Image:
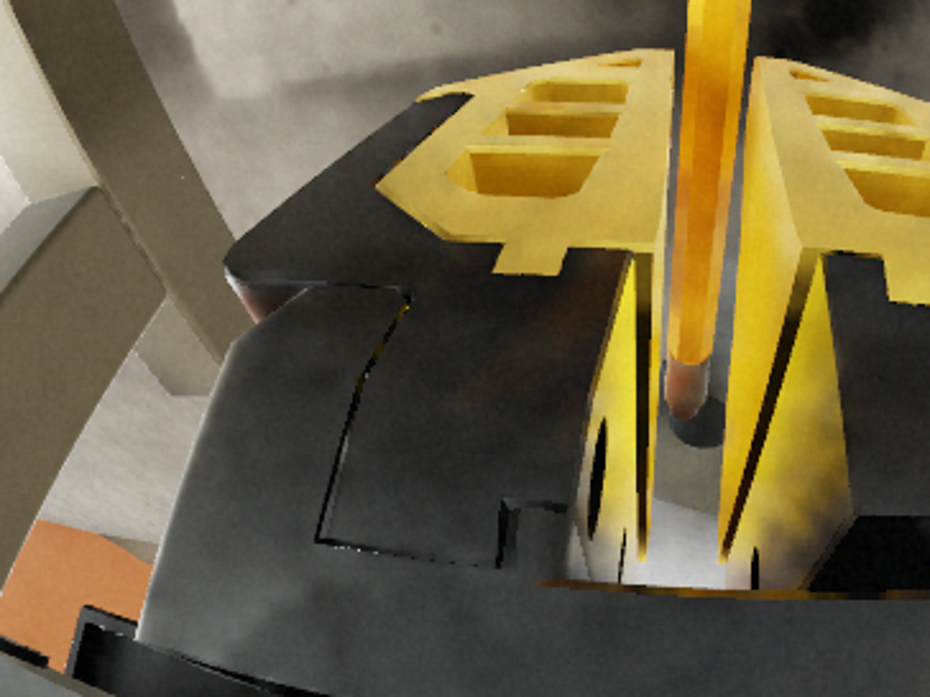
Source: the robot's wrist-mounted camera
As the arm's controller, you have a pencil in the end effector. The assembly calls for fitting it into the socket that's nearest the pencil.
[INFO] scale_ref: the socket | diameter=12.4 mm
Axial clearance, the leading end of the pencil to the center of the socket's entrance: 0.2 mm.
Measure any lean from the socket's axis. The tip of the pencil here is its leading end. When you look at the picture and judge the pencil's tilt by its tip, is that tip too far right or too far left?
The tip is too far right.
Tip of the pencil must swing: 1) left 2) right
1
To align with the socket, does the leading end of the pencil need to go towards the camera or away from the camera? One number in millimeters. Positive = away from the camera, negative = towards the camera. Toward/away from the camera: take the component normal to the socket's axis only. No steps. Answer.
-1.4
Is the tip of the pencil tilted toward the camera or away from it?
toward
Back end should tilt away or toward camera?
toward
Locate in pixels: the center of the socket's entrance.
(701, 420)
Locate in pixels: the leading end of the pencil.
(683, 410)
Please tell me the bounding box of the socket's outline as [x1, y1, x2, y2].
[668, 394, 734, 448]
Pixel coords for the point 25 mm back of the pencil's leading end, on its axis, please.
(693, 309)
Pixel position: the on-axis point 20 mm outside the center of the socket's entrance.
(717, 349)
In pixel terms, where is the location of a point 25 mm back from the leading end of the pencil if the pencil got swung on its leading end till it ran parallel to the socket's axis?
(701, 317)
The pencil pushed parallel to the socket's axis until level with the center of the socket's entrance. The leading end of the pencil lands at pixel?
(683, 410)
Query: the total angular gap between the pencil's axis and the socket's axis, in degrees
5
